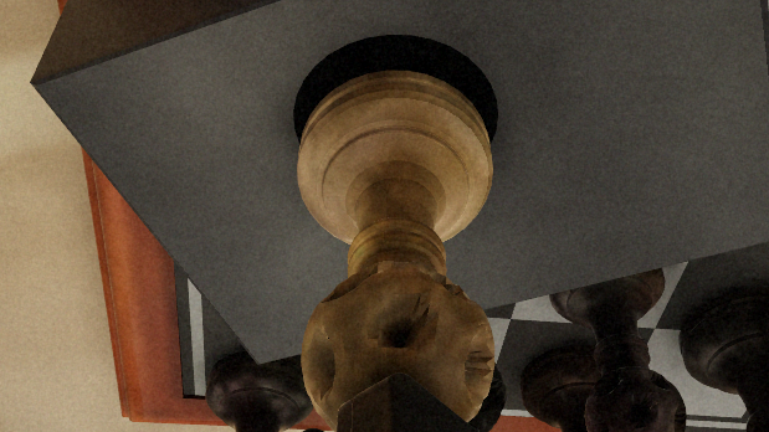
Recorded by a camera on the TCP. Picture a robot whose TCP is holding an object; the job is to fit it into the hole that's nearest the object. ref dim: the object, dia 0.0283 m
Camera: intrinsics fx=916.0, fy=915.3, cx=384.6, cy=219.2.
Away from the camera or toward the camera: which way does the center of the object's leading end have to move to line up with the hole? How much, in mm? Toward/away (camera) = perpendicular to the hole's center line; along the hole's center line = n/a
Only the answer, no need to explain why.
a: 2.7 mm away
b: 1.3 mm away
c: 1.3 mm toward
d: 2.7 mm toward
d
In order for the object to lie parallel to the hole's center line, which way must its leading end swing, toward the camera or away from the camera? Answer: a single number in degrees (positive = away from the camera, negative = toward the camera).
-8.4
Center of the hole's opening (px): (395, 121)
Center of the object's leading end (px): (394, 152)
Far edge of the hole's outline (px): (396, 195)
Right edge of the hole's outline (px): (498, 119)
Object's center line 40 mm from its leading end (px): (401, 338)
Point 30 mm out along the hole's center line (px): (398, 269)
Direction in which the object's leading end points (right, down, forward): [-0.01, -0.59, 0.80]
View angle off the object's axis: 32.2°
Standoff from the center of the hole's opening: 3.9 mm
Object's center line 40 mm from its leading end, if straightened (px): (397, 371)
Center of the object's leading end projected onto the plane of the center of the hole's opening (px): (394, 135)
